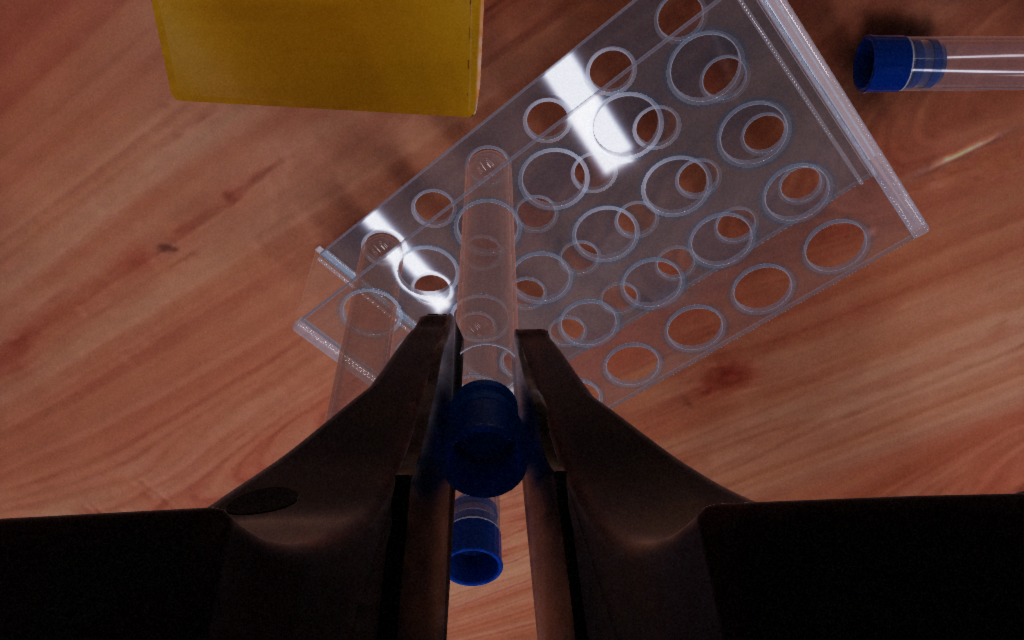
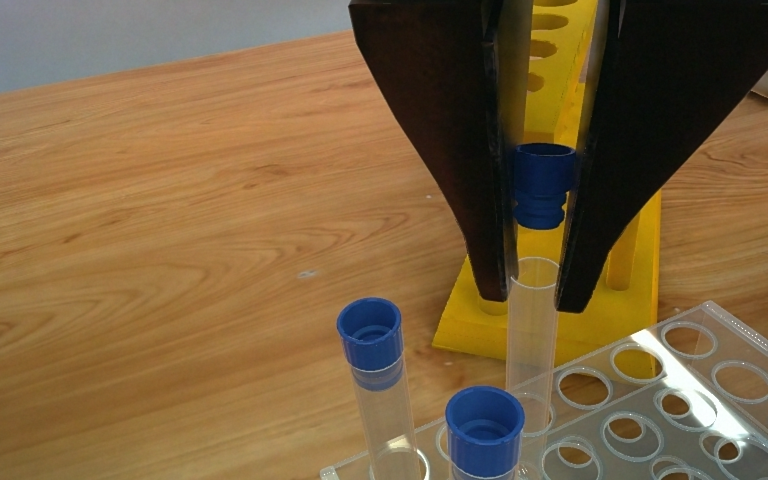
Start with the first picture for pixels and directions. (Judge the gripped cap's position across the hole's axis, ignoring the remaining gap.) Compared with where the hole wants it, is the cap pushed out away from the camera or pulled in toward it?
Pulled in
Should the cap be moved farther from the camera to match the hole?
Yes
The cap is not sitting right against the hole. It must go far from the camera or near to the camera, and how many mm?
Far from the camera, by 3.1 mm.
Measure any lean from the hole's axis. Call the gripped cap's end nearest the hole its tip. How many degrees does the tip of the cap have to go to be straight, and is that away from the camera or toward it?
14°, toward the camera
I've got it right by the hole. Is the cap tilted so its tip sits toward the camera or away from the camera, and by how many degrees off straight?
Tip away from the camera, 14°
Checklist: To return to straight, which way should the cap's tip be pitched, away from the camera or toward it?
The tip should be pitched 14° toward the camera.
